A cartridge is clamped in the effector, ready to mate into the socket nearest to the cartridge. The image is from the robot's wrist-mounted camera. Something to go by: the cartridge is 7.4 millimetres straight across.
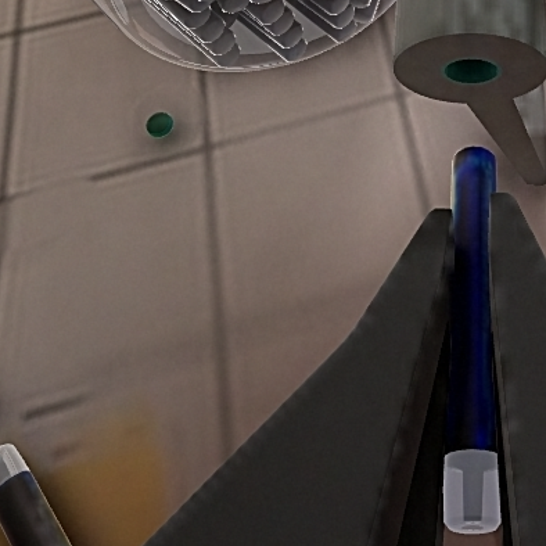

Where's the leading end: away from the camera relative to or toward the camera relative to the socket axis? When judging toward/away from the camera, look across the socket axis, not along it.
Away

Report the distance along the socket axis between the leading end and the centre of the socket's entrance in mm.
11.7 mm

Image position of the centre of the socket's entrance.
[471, 71]

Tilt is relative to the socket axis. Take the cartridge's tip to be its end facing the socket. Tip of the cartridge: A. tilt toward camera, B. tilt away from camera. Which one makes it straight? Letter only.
A

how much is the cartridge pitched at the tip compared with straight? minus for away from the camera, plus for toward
-14°

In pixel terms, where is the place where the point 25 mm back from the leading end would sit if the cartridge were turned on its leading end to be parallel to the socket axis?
[474, 319]

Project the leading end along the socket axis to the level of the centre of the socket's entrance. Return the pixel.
[474, 93]

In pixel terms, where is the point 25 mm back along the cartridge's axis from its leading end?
[473, 305]

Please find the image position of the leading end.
[474, 157]

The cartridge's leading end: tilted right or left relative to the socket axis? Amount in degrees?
0 deg

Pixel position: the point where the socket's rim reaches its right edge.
[498, 71]

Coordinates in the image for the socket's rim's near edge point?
[471, 58]
